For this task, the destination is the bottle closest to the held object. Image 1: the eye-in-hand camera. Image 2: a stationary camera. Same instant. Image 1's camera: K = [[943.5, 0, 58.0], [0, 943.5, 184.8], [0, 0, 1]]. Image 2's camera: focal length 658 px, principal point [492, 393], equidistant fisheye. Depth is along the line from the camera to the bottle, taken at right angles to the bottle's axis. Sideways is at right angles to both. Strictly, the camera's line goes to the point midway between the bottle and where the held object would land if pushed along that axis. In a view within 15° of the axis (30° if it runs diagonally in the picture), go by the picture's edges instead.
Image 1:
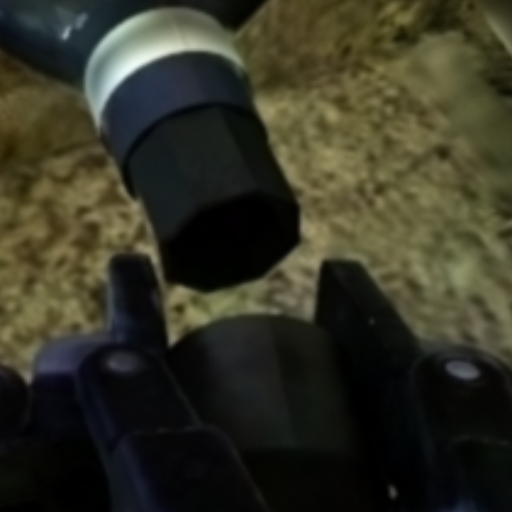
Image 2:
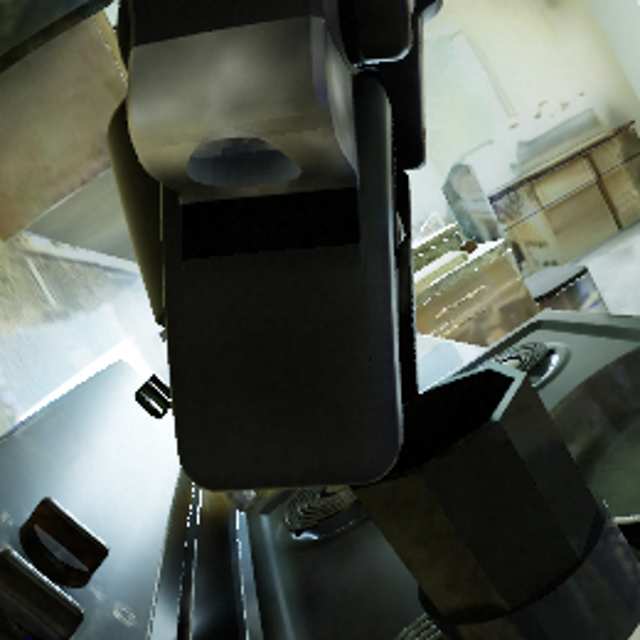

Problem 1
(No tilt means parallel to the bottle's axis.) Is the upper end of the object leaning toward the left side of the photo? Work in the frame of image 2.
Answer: No
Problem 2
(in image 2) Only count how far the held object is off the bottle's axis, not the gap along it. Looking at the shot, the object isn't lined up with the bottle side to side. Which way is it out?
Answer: Left
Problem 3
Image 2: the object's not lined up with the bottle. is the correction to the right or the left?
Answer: to the right
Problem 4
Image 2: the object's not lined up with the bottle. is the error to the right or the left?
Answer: to the left
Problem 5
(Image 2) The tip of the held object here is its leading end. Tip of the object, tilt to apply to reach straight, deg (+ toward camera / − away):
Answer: -11°
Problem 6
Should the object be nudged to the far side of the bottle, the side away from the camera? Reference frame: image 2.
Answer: No
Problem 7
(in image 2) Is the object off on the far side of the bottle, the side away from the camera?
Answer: Yes
